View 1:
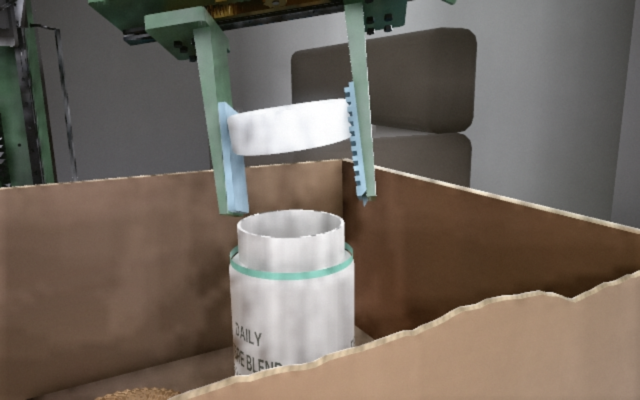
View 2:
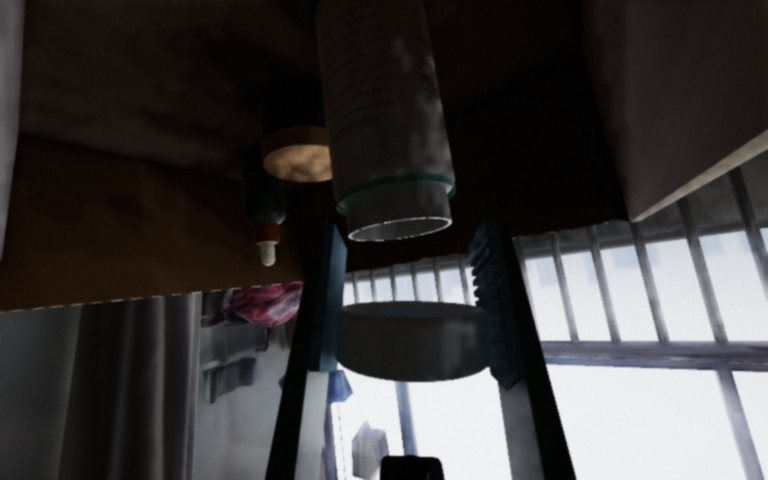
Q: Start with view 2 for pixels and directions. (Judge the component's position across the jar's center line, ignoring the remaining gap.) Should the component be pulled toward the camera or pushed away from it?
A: pushed

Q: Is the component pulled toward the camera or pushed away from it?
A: pulled

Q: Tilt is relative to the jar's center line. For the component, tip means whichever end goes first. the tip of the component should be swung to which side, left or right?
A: left

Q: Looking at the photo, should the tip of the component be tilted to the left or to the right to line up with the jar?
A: To the left.
